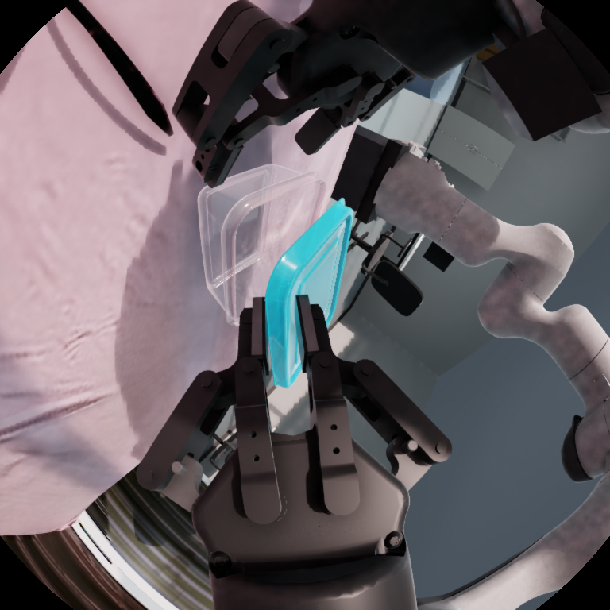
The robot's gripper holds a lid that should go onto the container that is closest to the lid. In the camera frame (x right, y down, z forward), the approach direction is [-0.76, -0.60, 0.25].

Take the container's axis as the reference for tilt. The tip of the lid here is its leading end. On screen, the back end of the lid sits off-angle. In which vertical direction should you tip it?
Down
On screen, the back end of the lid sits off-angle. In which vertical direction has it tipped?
Up
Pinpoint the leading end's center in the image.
(307, 302)
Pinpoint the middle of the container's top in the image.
(278, 258)
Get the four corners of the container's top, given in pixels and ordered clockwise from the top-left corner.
(233, 215), (331, 174), (300, 280), (235, 333)
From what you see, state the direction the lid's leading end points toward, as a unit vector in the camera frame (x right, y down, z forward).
[-0.88, -0.38, 0.27]
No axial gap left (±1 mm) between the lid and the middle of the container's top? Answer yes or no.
No
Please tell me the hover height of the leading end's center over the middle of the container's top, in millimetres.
43
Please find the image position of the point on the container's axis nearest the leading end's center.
(318, 288)
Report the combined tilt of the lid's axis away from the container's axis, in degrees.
14
